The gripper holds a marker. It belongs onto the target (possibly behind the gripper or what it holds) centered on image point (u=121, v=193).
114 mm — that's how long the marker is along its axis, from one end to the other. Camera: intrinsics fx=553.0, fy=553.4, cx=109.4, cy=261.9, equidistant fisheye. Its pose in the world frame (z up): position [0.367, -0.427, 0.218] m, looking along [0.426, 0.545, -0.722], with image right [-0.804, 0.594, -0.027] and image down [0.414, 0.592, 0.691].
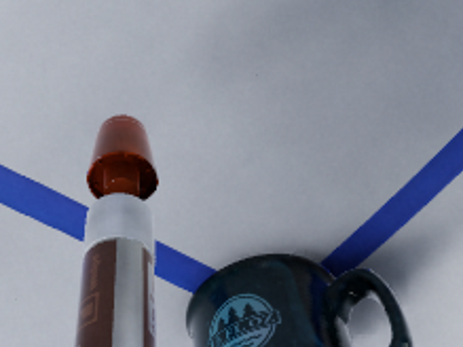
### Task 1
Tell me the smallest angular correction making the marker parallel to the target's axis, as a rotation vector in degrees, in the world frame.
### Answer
[0, -1, 0]
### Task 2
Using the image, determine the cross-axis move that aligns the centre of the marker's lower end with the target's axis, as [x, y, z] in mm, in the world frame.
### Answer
[-5.0, -6.5, 0.0]
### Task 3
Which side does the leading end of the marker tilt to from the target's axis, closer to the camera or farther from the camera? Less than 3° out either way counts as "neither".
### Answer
neither
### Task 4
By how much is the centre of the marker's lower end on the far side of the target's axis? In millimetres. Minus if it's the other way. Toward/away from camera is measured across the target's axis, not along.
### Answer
8
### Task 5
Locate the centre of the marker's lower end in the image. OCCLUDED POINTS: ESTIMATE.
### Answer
(120, 219)
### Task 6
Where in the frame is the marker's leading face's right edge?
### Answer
(153, 220)
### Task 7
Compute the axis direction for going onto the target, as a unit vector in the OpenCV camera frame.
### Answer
[0.03, -0.69, 0.72]
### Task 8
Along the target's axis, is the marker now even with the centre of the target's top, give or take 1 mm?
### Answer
yes
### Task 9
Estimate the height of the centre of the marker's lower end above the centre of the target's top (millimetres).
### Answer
1
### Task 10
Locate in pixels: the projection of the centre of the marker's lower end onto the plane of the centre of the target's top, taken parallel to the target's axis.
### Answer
(120, 217)
